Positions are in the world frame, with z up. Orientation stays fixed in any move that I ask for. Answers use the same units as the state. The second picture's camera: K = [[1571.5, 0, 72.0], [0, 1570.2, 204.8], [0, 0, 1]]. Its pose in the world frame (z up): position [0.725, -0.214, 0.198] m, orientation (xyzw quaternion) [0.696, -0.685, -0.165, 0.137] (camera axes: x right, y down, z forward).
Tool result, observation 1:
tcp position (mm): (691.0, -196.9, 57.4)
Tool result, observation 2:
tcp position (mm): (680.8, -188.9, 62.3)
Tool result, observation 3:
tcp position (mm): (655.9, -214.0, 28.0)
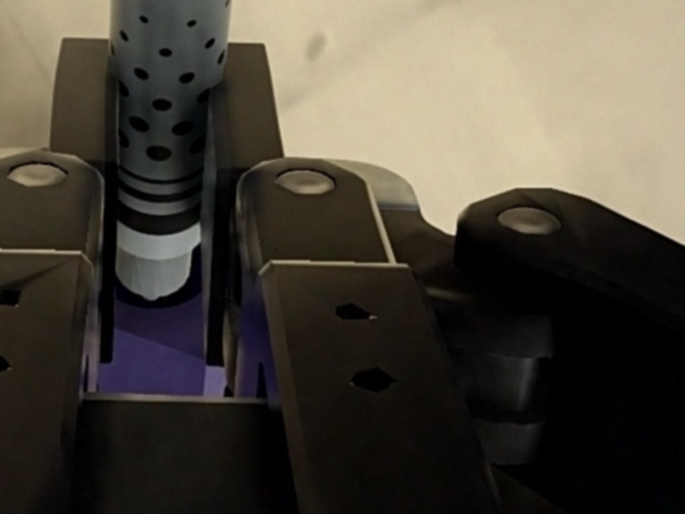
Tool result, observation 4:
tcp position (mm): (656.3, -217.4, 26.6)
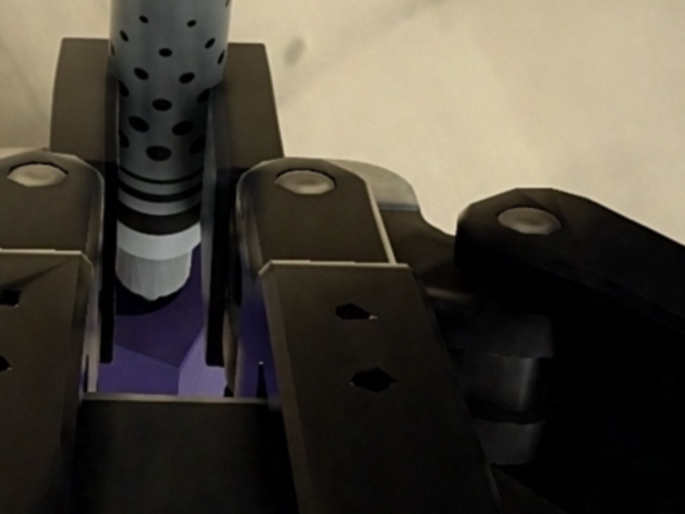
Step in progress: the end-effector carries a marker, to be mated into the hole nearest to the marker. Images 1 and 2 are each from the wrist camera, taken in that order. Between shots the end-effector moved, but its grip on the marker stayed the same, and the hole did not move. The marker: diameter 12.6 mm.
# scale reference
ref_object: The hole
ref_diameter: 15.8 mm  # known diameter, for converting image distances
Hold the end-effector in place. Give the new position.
(656.3, -217.4, 26.6)
